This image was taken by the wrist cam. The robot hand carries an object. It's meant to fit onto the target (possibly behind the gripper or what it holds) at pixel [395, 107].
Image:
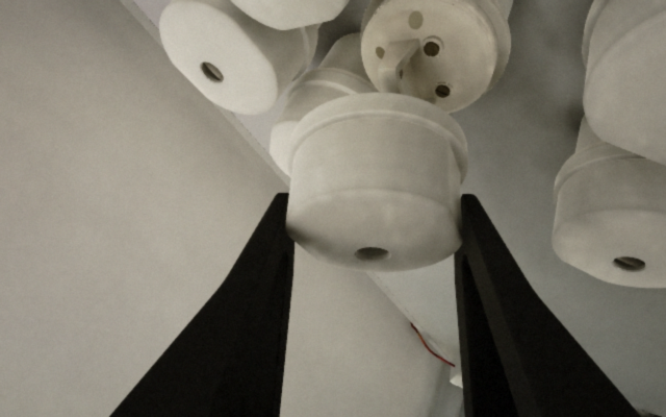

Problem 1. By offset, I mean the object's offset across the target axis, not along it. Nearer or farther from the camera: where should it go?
nearer
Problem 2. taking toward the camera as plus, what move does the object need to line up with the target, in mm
+4.1 mm
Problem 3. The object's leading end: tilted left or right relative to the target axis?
Left
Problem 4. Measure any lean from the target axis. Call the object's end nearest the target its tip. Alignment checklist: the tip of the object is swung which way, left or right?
left
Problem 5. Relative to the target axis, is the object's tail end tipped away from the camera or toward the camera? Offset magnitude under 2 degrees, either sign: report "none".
Toward
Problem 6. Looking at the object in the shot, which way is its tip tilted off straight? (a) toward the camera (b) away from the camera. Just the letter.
b
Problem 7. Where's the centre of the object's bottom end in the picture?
(376, 156)
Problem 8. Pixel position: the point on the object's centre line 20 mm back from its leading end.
(373, 216)
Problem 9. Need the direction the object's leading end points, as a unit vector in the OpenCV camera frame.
[0.08, -0.86, 0.50]
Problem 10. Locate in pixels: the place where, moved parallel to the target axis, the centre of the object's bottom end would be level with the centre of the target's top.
(394, 117)
